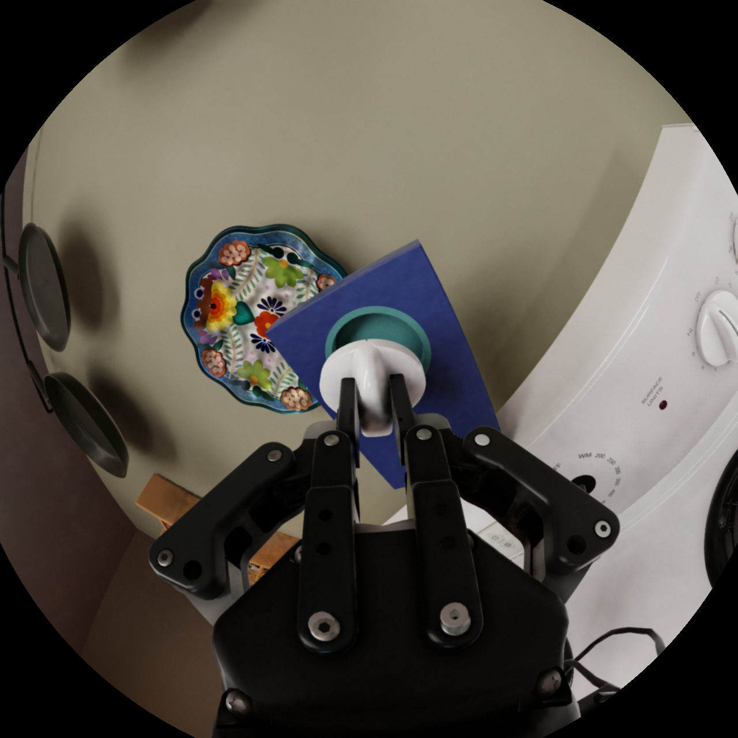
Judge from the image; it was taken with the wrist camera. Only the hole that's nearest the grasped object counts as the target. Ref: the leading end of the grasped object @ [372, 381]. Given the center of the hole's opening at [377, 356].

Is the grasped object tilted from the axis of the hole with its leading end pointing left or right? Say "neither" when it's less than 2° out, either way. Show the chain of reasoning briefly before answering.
Leading end at [372, 381]
20 mm back along its center line: [374, 413]
If it were straight, that would be at [368, 407]
The difference has a component of 6.8 px right
At about 2.31 px/mm, that's 6.8 / 2.31 = 2.9 mm
Its tail end leans asin(2.9 / 20) = 8° that way, so its leading end points left
Final answer: left
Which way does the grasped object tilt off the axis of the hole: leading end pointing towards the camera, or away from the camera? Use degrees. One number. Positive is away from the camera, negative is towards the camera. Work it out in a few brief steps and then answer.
Leading end at [372, 381]
20 mm back along its center line: [374, 413]
If it were straight, that would be at [368, 407]
The difference has a component of 4.6 px away from the camera
At about 1.73 px/mm, that's 4.6 / 1.73 = 2.7 mm
Its tail end leans asin(2.7 / 20) = 8° that way, so its leading end points towards the camera
Final answer: -8
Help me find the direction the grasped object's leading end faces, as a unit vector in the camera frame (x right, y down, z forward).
[-0.03, -0.66, 0.75]
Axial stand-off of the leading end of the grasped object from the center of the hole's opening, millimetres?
23.6 mm
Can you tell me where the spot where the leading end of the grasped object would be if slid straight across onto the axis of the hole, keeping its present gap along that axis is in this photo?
[373, 380]
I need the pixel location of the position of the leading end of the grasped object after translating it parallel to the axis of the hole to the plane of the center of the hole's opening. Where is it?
[376, 357]
